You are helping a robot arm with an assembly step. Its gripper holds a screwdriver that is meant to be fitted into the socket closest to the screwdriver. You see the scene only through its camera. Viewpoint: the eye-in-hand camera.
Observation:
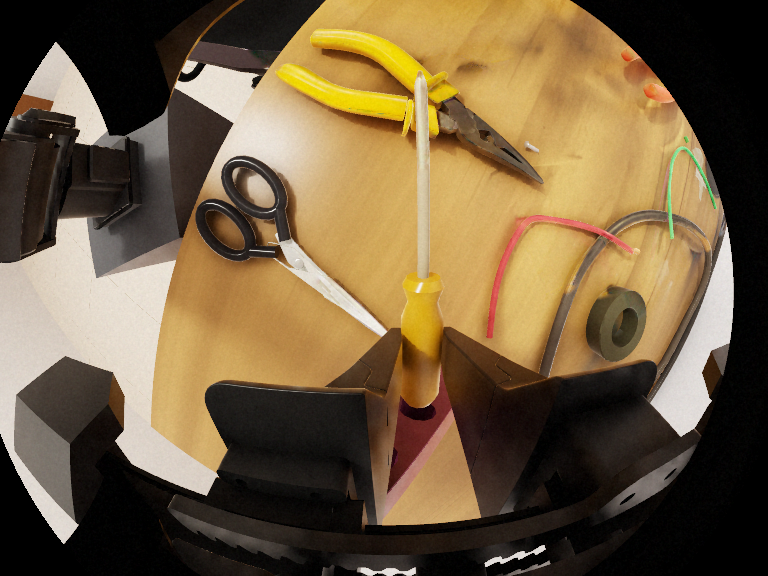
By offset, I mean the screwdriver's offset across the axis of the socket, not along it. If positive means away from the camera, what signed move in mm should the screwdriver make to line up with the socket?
+8.4 mm

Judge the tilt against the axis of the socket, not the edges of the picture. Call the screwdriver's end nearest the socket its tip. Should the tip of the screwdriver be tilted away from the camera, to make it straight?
No

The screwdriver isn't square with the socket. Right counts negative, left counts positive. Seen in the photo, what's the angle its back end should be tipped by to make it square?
-9°

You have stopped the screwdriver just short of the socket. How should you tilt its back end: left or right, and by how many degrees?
Right, 9°

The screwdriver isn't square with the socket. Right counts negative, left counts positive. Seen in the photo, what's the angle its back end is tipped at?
9°
